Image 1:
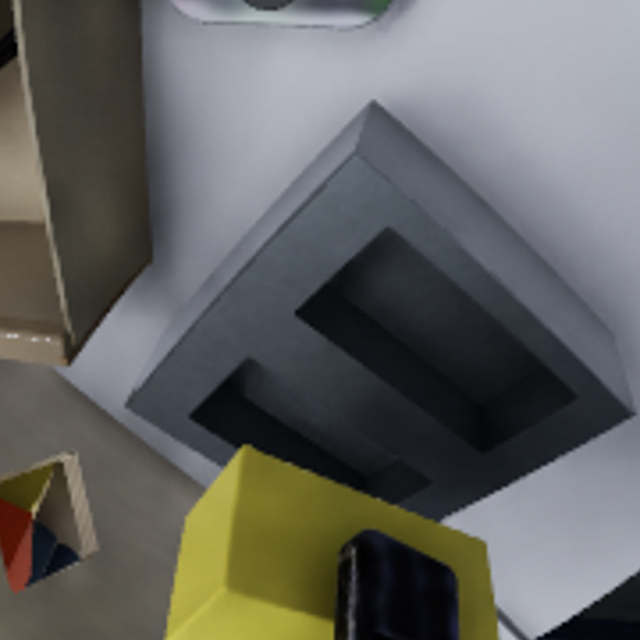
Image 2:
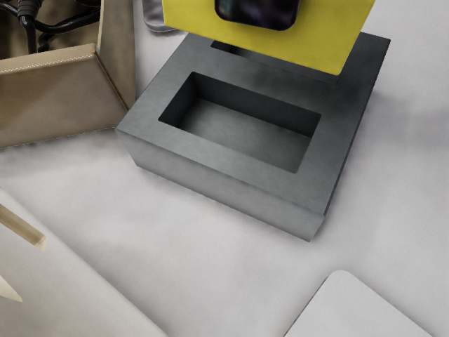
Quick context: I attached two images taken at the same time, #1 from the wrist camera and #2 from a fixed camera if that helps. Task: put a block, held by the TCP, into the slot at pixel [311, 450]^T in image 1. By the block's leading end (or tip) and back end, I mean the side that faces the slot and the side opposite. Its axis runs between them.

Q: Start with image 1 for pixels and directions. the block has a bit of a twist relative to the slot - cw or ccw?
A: ccw
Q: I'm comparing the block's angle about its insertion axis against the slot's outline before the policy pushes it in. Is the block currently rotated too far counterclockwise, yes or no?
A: Yes.
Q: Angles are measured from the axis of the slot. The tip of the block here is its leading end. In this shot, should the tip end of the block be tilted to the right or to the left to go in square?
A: It should be tilted to the right.
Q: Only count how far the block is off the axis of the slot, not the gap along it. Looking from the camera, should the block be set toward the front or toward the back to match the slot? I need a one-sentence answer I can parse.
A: It should be set toward the back.
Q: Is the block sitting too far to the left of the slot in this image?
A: No
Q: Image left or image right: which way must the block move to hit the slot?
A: Image left
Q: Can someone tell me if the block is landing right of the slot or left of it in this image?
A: It's landing right of it.
